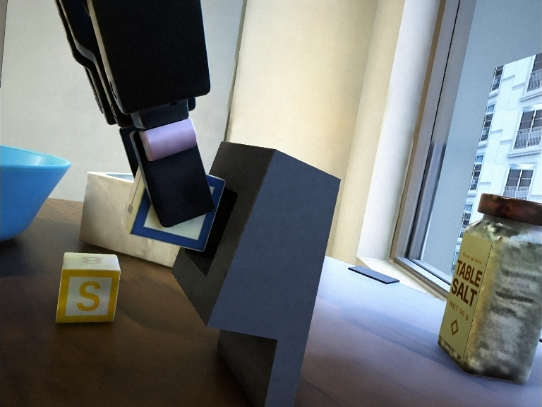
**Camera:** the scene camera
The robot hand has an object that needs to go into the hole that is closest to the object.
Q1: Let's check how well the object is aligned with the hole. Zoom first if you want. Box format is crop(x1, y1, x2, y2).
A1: crop(70, 130, 250, 310)
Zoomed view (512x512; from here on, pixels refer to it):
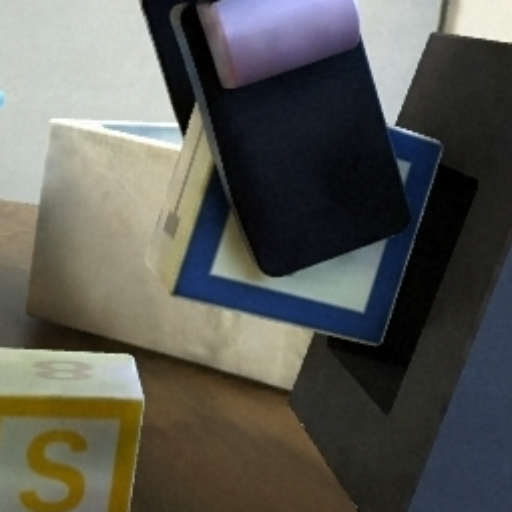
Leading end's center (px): [383, 233]
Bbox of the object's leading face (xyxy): [328, 134, 447, 349]
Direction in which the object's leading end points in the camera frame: [0.85, 0.28, 0.45]
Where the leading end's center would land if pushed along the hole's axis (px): [401, 239]
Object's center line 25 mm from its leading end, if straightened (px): [225, 180]
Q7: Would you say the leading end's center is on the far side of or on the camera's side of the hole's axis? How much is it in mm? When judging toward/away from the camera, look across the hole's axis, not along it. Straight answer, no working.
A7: Far side, 2.0 mm
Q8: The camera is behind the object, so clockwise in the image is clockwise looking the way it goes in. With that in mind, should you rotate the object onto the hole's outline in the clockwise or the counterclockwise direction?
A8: Rotate it in the clockwise direction.
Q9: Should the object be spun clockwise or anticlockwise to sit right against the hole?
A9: clockwise
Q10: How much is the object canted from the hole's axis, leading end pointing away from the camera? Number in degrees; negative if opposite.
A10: -1.8
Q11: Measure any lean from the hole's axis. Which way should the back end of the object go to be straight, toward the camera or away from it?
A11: Toward the camera, by 1.8°.
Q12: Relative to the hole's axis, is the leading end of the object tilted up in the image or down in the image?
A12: Up
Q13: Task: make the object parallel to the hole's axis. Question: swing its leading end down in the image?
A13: Yes
